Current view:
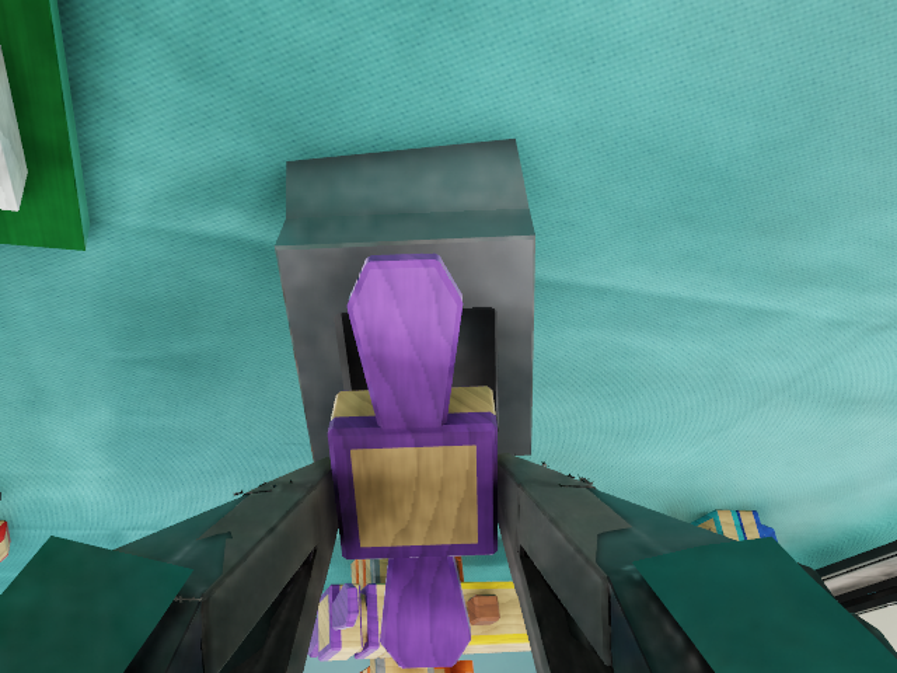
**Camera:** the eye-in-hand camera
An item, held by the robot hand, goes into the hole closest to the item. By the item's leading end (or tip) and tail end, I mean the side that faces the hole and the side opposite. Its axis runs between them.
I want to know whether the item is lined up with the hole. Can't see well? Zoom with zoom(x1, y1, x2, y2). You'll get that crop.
zoom(310, 190, 640, 520)
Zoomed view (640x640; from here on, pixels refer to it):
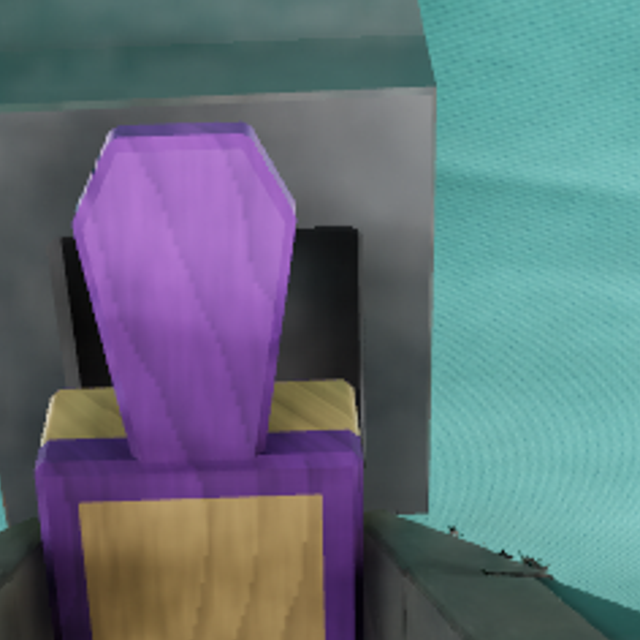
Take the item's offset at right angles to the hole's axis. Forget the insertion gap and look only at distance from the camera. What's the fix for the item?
Move it toward the camera.
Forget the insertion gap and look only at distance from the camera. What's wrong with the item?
Too far from the camera.
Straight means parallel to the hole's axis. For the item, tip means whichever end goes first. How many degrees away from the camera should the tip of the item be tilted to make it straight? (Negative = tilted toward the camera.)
-6°
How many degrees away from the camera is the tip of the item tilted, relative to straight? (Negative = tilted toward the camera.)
6°
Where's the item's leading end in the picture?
[209, 505]
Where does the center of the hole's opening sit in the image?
[213, 361]
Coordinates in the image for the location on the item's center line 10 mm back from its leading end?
[207, 561]
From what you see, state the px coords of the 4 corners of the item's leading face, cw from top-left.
[50, 384], [352, 373], [354, 616], [77, 625]
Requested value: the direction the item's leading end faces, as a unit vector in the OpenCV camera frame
[-0.02, -0.44, 0.90]
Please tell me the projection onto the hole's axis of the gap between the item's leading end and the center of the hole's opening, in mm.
18.1
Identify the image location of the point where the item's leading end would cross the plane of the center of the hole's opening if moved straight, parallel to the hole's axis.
[213, 404]
